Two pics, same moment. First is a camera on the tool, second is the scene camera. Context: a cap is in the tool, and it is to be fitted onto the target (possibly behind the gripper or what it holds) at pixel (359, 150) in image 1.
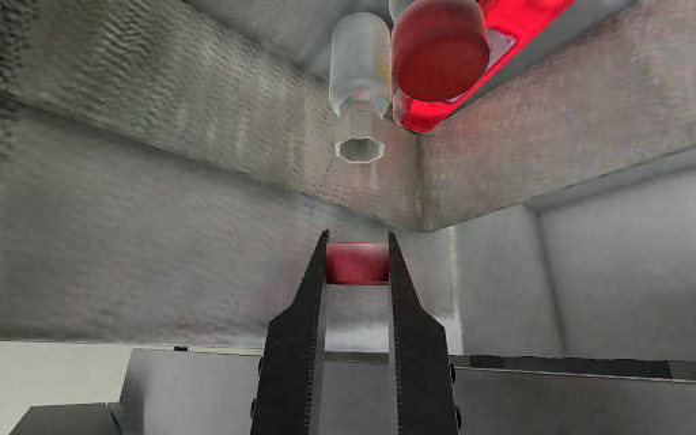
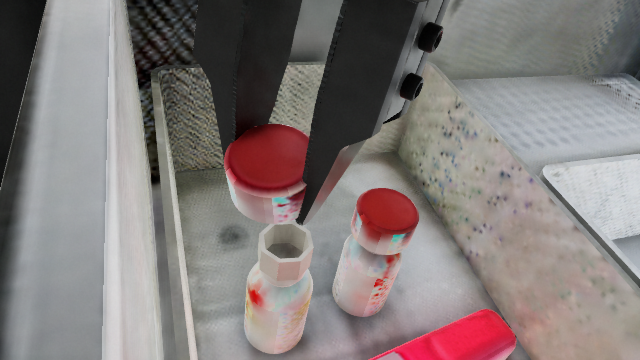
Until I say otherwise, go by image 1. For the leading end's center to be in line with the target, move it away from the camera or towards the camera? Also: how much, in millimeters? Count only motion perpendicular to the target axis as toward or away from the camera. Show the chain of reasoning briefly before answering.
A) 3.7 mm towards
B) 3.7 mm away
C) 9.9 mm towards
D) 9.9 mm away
Image 1: leading end at (358, 244), target at (359, 150)
Image 2: leading end at (274, 187), target at (286, 240)
Let g be the gap along the axis, d the offset away from image 1's camera, and s the offset to the right in image 1
s ≈ 0.1 mm
In image 1 it looks 31.1 mm out along the axis: 0.83 g + 0.56 d = 31.1
In image 2 it looks 13.1 mm out along the axis: 0.64 g - 0.66 d - 0.39 s = 13.1
Solving: g = 30.8 mm, d = 9.9 mm
So: C

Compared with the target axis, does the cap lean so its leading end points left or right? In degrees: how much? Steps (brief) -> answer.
Leading end at (358, 244)
10 mm back along its center line: (357, 275)
If it were straight, that would be at (357, 274)
The difference has a component of 0.2 px right
At about 3.05 px/mm, that's 0.2 / 3.05 = 0.1 mm
Its rear end leans asin(0.1 / 10) = 1° that way, so its leading end points left
So: Left, 1°

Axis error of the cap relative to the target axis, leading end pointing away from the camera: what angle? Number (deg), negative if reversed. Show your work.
If it were straight, the cap would be seen about 72° from end-on
It's seen about 85° from end-on
Its rear end leans 85 - 72 = 13° away from the camera, so its leading end points towards the camera
So: -13
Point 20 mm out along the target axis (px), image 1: (358, 203)
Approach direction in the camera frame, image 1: [0.03, -0.92, 0.38]
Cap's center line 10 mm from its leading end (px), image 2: (272, 163)
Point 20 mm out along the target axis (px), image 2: (292, 196)
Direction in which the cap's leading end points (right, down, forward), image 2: [-0.03, 0.60, 0.80]
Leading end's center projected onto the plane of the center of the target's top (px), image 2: (266, 259)
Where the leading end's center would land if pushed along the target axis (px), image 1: (359, 165)
